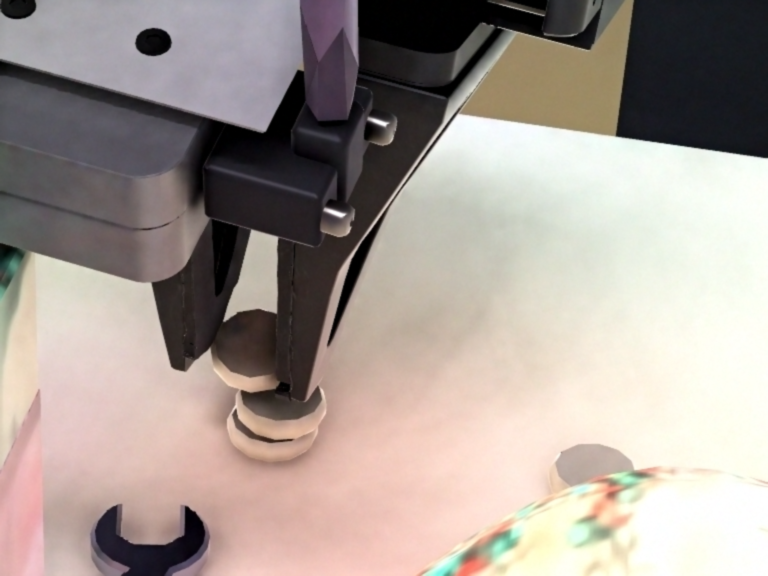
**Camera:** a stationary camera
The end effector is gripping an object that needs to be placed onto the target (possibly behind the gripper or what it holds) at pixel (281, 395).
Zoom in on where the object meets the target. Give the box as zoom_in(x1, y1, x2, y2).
zoom_in(140, 260, 380, 500)
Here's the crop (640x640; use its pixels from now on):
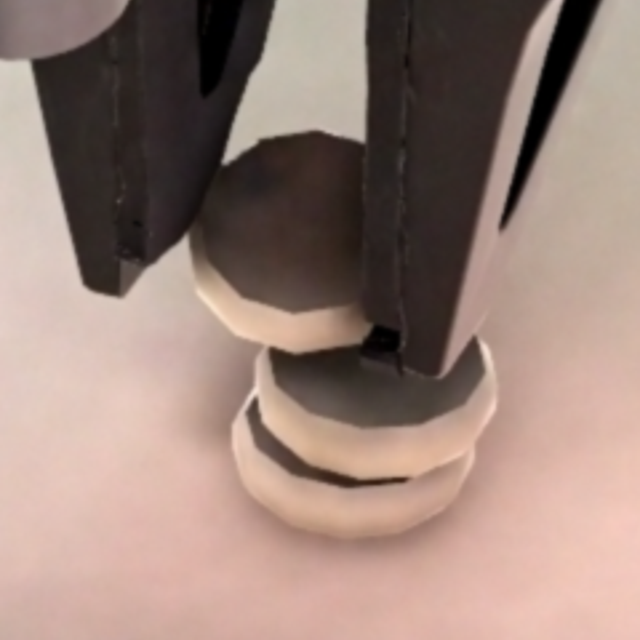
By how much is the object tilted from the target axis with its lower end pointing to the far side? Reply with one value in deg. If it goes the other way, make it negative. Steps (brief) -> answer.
If it were straight, the object would be seen about 53° from end-on
It's seen about 31° from end-on
Its top leans 53 - 31 = 22° to the near side, so its lower end points to the far side
Final answer: 22
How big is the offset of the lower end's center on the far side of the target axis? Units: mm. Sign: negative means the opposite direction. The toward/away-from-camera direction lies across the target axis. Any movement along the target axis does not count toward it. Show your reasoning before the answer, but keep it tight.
Lower end at [310, 255], target at [377, 360]
Gap along the axis ≈ 5.4 mm
Pushed straight on, it lands at [307, 319]
Its miss has a component of 38.8 px to the far side
Scale that way ≈ 9.07 px/mm
Offset = 38.8 / 9.07 = 4.3 mm
Final answer: 4.3
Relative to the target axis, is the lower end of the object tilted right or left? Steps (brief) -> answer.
Lower end at [310, 255]
10 mm back along its center line: [301, 178]
If it were straight, that would be at [314, 135]
The difference has a component of 11.2 px left
At about 15.11 px/mm, that's 11.2 / 15.11 = 0.7 mm
Its top leans asin(0.7 / 10) = 4° that way, so its lower end points right
Final answer: Right
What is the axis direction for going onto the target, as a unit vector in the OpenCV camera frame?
[-0.06, 0.81, 0.58]
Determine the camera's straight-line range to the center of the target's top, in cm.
47.5 cm
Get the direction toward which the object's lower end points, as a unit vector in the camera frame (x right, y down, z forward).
[0.02, 0.54, 0.84]
